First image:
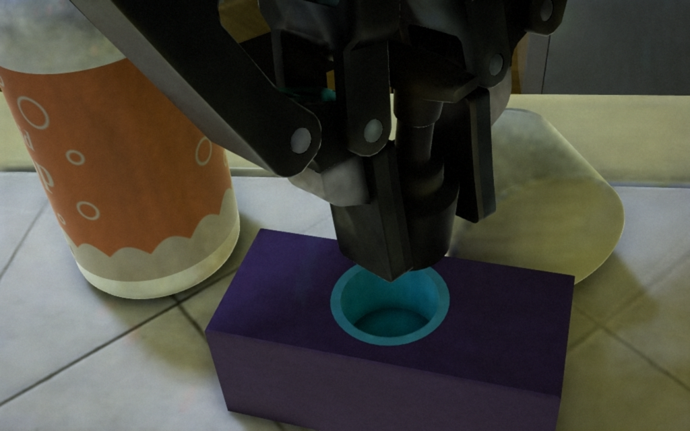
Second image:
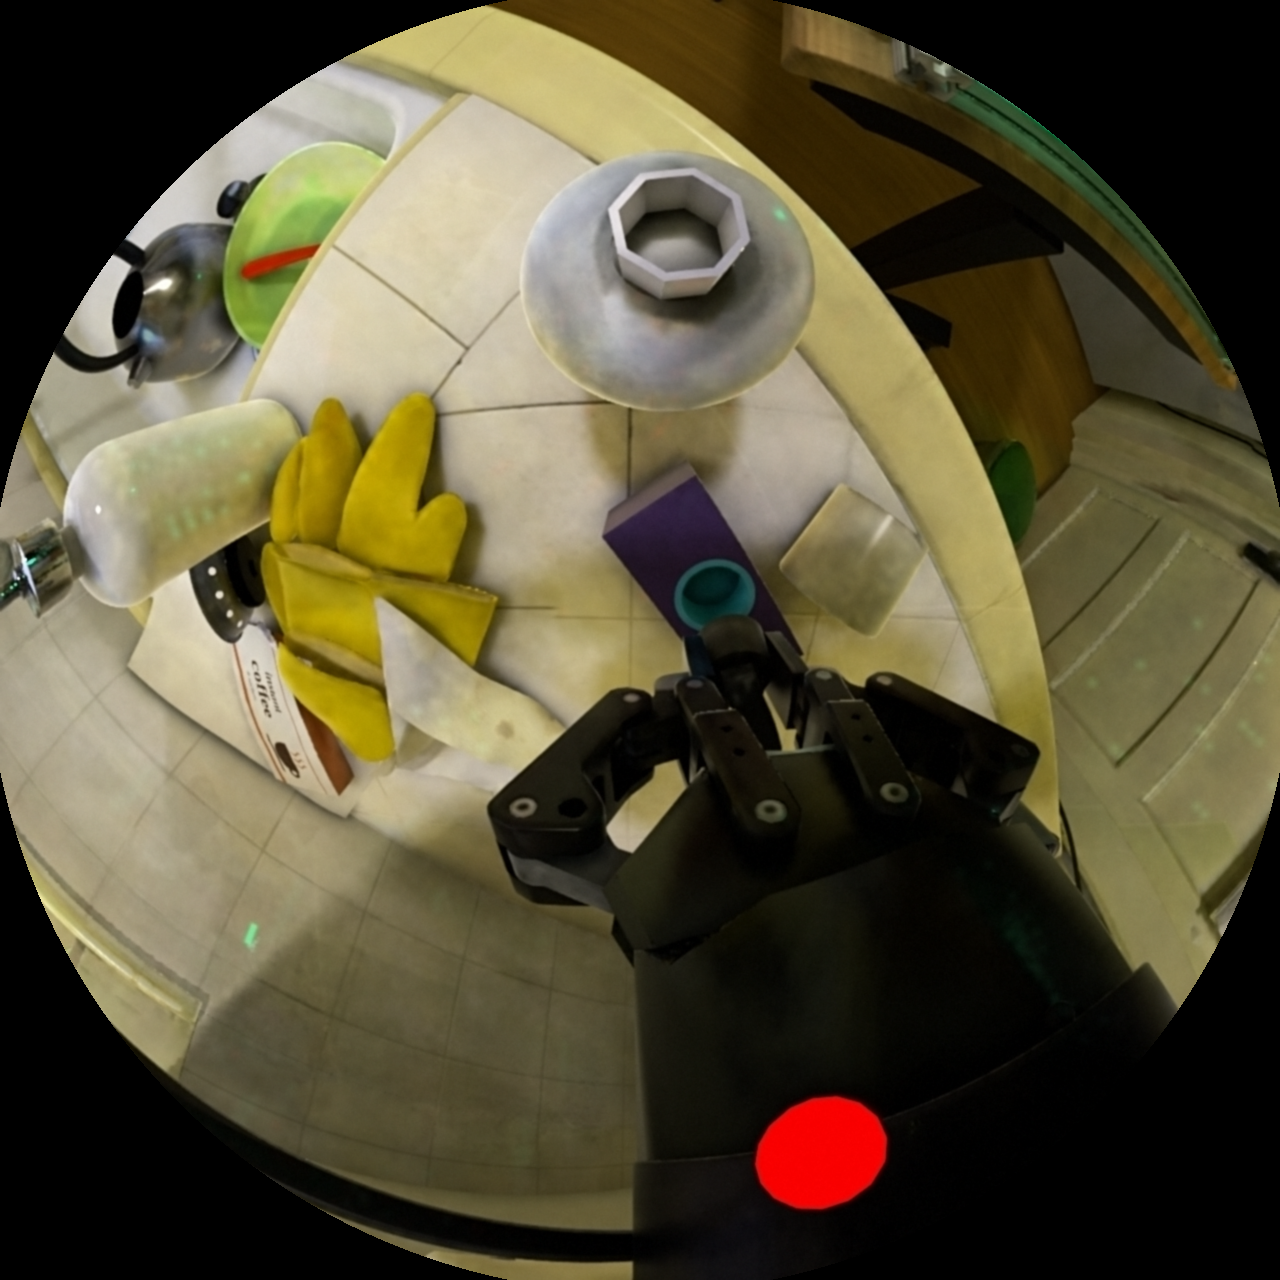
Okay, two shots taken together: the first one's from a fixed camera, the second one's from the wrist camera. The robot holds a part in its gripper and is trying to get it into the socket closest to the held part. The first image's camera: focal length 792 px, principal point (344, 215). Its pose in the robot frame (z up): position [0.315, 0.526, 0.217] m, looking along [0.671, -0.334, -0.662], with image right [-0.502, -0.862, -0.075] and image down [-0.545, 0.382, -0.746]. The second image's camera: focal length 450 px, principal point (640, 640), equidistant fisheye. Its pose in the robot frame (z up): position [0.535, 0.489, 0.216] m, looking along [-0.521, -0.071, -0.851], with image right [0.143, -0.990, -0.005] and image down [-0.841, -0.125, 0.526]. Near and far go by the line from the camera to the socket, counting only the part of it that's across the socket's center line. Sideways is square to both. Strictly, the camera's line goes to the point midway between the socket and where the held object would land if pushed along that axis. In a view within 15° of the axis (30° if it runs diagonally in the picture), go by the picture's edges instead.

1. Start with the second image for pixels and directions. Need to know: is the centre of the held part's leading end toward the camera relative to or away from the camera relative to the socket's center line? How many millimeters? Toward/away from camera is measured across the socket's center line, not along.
5 mm away
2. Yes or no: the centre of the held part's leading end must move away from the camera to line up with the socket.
no
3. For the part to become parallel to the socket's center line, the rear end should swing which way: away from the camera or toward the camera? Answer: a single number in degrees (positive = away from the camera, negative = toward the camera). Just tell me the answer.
-9
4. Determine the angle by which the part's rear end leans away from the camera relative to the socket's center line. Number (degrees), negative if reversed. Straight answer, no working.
9
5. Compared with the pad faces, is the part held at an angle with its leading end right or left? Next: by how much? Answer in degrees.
0 degrees
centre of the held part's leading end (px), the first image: (402, 234)
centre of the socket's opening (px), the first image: (389, 298)
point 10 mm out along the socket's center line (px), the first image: (388, 275)
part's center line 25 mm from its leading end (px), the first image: (412, 168)
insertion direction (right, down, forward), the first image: [0.07, 0.75, 0.66]
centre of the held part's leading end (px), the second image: (729, 640)
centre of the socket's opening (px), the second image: (715, 597)
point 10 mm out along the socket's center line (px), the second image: (718, 608)
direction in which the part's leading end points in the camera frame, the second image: [-0.03, -0.65, 0.76]
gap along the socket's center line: 28 mm
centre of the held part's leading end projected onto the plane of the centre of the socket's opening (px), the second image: (718, 606)
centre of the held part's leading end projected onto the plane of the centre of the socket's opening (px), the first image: (404, 303)
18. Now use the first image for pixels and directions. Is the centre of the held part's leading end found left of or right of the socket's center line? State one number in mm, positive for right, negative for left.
4
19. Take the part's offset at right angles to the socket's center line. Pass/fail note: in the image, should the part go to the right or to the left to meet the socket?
To the left
